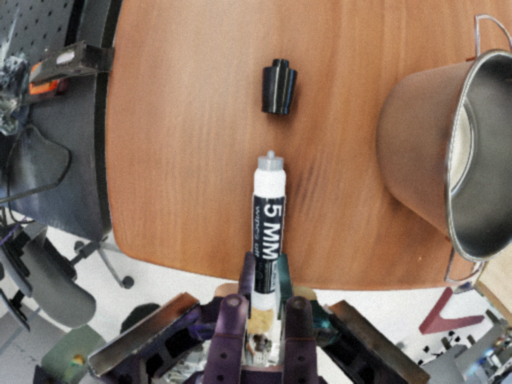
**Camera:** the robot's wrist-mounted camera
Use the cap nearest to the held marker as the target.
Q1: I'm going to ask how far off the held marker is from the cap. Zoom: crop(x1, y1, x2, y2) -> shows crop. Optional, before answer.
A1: crop(170, 90, 360, 280)
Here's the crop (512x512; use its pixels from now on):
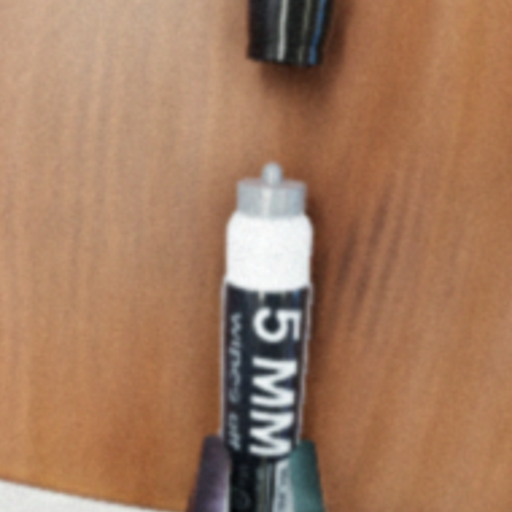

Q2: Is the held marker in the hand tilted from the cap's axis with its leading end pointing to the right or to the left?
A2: left

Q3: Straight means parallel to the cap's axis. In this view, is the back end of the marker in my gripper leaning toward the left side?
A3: No

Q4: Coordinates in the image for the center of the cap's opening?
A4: (285, 63)

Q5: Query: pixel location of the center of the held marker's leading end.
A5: (272, 162)

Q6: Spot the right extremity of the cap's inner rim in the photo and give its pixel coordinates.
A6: (321, 67)

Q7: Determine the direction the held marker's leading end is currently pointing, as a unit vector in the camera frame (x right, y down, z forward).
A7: [0.03, -0.95, -0.30]

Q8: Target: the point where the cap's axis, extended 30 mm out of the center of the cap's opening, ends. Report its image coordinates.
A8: (268, 214)

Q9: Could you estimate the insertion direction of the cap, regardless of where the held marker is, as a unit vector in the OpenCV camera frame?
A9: [0.10, -0.94, -0.32]

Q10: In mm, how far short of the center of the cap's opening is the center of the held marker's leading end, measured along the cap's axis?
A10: 19.2 mm

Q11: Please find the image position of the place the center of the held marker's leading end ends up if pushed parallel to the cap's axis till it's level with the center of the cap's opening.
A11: (283, 62)
